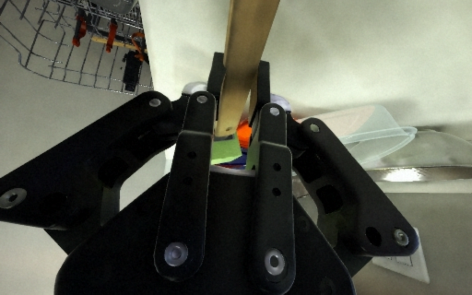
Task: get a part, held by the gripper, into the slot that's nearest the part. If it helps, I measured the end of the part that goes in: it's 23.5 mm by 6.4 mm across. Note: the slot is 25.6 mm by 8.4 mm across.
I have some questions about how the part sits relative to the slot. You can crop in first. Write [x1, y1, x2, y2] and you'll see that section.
[180, 80, 280, 180]
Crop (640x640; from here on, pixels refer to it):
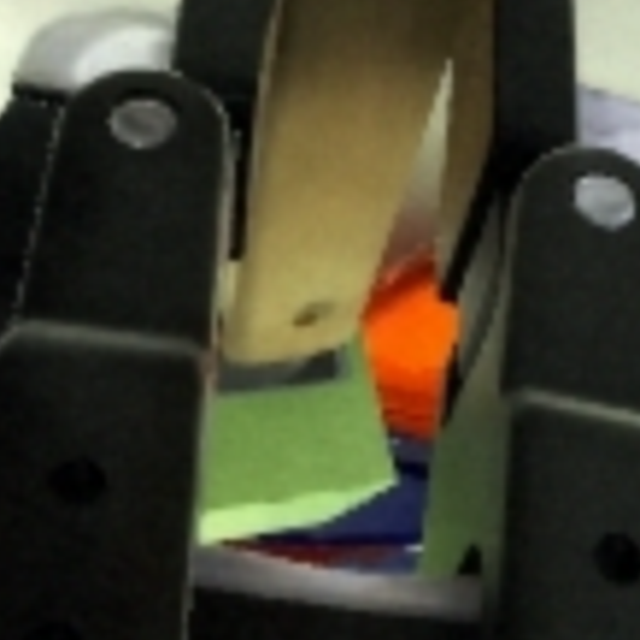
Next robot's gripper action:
Tilt the part's back end 11 degrees right and 4 degrees down in the image, pivoting on its leading end. Shift the part 1 mm down in the image. Then slide it straight in.
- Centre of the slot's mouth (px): [271, 364]
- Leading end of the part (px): [285, 343]
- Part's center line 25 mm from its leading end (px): [300, 278]
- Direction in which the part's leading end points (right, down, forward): [-0.16, 0.32, 0.93]
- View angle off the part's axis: 24 degrees
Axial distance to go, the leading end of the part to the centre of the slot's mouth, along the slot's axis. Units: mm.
Unclear at this size: roughly 0 to 16 mm. A closer look would help.
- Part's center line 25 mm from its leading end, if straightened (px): [330, 291]
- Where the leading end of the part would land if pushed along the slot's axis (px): [270, 360]
